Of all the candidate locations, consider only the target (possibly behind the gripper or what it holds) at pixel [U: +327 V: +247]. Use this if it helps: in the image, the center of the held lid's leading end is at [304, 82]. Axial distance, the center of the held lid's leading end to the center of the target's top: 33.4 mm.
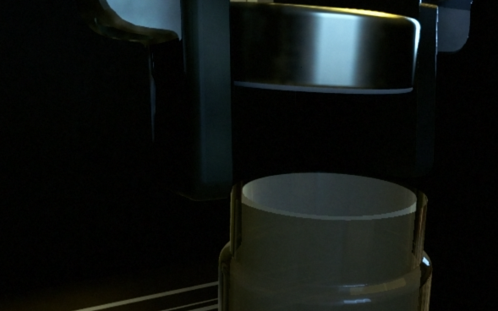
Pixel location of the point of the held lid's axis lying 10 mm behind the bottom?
[307, 32]
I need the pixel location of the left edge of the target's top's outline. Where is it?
[223, 243]
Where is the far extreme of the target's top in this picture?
[326, 217]
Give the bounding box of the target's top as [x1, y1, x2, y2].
[222, 217, 429, 290]
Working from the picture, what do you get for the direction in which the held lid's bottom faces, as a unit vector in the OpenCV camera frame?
[-0.07, 0.97, 0.22]
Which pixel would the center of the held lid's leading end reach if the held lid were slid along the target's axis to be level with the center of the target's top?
[298, 238]
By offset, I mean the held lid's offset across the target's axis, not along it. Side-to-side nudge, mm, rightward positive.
6.2 mm
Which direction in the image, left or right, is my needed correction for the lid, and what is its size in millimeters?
Right, 6.2 mm
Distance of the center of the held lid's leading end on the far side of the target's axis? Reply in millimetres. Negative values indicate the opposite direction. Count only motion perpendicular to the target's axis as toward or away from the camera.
4.7
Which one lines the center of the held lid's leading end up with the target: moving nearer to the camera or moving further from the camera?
nearer
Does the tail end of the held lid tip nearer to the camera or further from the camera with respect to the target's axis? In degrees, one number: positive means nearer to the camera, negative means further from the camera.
1
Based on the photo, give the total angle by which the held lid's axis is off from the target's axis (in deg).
1 degree
